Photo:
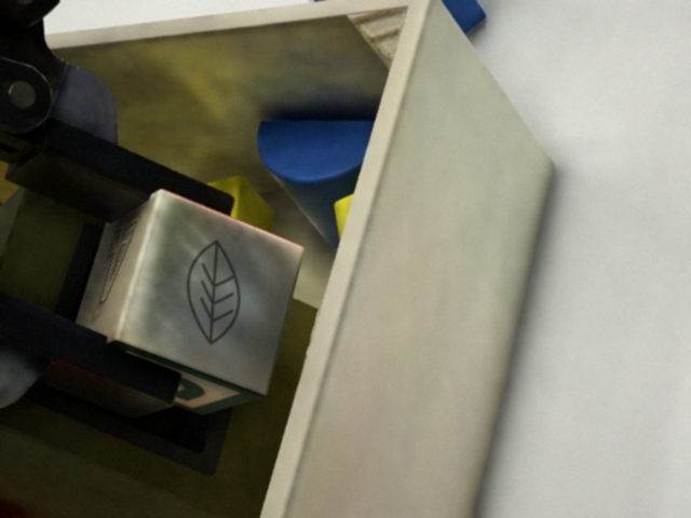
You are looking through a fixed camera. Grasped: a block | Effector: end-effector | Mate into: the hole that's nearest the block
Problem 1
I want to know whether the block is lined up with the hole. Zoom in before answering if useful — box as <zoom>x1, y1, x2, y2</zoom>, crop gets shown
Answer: <zoom>0, 88, 430, 518</zoom>
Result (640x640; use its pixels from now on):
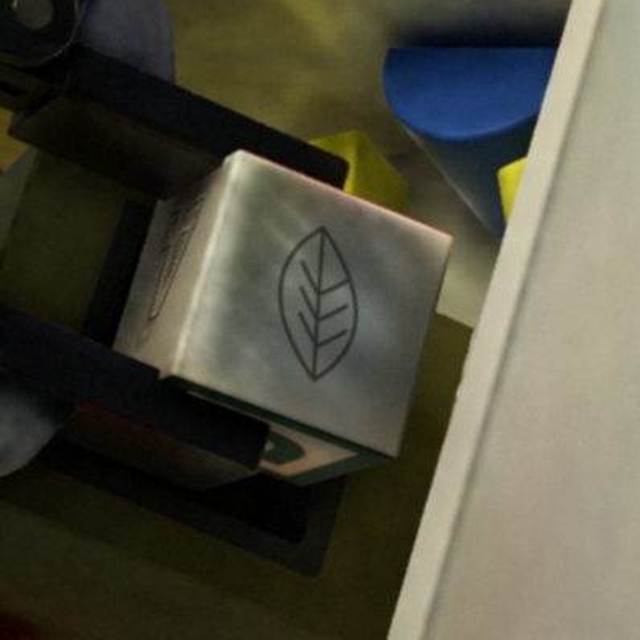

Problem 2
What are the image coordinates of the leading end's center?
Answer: (229, 343)

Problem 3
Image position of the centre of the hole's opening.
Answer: (221, 387)

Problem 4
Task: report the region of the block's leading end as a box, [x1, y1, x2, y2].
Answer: [90, 196, 359, 489]

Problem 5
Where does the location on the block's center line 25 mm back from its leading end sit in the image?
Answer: (306, 310)

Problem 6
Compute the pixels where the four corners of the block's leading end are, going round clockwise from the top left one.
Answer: (155, 196), (359, 278), (302, 489), (90, 412)

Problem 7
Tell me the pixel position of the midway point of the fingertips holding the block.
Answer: (278, 329)

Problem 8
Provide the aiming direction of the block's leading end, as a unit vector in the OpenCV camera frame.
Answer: [-0.46, 0.19, 0.87]

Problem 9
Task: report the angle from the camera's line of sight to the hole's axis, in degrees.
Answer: 29 degrees

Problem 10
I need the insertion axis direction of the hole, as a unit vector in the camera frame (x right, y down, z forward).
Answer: [-0.47, 0.33, 0.82]

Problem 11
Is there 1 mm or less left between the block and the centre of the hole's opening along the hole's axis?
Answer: No

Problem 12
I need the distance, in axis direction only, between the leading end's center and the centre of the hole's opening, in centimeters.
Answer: 0.66 cm

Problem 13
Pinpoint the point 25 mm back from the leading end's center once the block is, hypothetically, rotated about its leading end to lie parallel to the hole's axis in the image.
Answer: (310, 280)

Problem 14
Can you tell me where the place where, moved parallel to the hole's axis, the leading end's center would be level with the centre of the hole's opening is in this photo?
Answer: (209, 358)

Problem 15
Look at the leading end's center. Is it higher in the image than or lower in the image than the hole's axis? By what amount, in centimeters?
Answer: Higher, 0.36 cm

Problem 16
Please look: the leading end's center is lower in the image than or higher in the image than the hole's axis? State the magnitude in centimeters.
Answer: Higher, 0.36 cm

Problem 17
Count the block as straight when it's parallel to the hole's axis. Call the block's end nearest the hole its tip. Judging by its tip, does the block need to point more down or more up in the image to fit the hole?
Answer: down

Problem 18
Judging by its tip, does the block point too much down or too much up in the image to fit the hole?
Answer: up

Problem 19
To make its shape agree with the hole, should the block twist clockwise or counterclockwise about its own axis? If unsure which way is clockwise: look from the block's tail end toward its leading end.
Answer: Clockwise

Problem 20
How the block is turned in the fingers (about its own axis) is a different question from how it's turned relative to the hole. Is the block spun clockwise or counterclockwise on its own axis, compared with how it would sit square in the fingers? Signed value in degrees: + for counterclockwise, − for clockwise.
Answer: 1
